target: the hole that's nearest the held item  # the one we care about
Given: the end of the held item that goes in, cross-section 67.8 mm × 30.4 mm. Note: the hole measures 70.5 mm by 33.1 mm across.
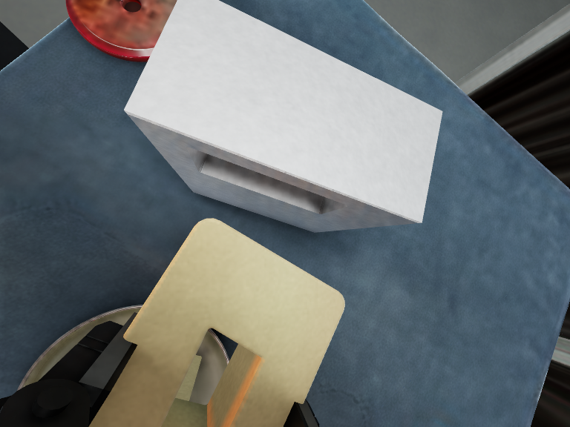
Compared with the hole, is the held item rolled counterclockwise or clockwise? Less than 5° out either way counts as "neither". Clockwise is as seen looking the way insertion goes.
Clockwise
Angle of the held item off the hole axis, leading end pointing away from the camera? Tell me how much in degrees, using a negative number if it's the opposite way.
2
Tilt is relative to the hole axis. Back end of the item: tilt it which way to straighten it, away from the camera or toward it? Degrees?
Away from the camera, 2°
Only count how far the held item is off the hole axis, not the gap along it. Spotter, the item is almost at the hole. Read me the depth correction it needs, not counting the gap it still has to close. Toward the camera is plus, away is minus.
-5.7 mm
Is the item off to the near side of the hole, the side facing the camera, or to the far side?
near
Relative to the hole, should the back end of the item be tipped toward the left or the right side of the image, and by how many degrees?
Toward the right side, 14 degrees
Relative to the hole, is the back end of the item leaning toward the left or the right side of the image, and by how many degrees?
Toward the left side, 14 degrees
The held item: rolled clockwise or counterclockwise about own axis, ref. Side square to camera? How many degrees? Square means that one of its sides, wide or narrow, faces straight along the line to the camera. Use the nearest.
19° clockwise
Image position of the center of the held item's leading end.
(275, 254)
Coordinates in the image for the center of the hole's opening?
(267, 187)
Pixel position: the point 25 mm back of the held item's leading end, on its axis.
(244, 307)
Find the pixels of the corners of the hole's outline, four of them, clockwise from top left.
(185, 145), (349, 206), (320, 214), (198, 171)
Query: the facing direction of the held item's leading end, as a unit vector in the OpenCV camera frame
[0.50, -0.84, 0.22]
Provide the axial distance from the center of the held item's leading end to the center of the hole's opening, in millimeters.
29.0
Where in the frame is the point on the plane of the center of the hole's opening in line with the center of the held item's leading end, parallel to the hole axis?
(294, 192)
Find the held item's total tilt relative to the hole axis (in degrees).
14
